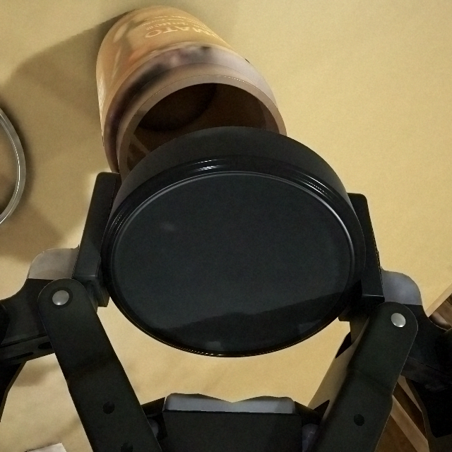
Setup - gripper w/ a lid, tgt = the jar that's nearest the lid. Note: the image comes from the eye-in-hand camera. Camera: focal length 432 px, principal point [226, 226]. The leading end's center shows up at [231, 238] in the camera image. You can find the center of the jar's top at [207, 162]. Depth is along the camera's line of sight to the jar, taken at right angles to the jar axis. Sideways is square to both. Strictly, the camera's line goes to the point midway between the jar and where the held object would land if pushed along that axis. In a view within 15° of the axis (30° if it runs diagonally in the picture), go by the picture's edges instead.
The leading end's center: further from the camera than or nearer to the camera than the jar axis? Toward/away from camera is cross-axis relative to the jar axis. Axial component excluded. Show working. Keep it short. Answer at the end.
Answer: Leading end at [231, 238], jar at [207, 162]
Gap along the axis ≈ 42.5 mm
Pushed straight on, it lands at [201, 174]
Its miss has a component of 8.5 px further from the camera
Scale that way ≈ 2.27 px/mm
Offset = 8.5 / 2.27 = 3.7 mm
=> further
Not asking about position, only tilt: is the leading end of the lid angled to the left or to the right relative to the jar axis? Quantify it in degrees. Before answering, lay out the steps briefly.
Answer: Leading end at [231, 238]
10 mm back along its center line: [232, 259]
If it were straight, that would be at [241, 258]
The difference has a component of 8.1 px to the left
At about 3.42 px/mm, that's 8.1 / 3.42 = 2.4 mm
Its rear end leans asin(2.4 / 10) = 14° that way, so its leading end points to the right
=> right, 14°
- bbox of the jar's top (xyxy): [118, 74, 287, 233]
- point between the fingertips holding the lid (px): [232, 180]
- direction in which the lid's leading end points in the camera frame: [-0.01, -0.58, 0.81]
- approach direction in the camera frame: [-0.26, -0.56, 0.79]
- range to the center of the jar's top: 16.7 cm
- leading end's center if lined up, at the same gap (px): [239, 223]
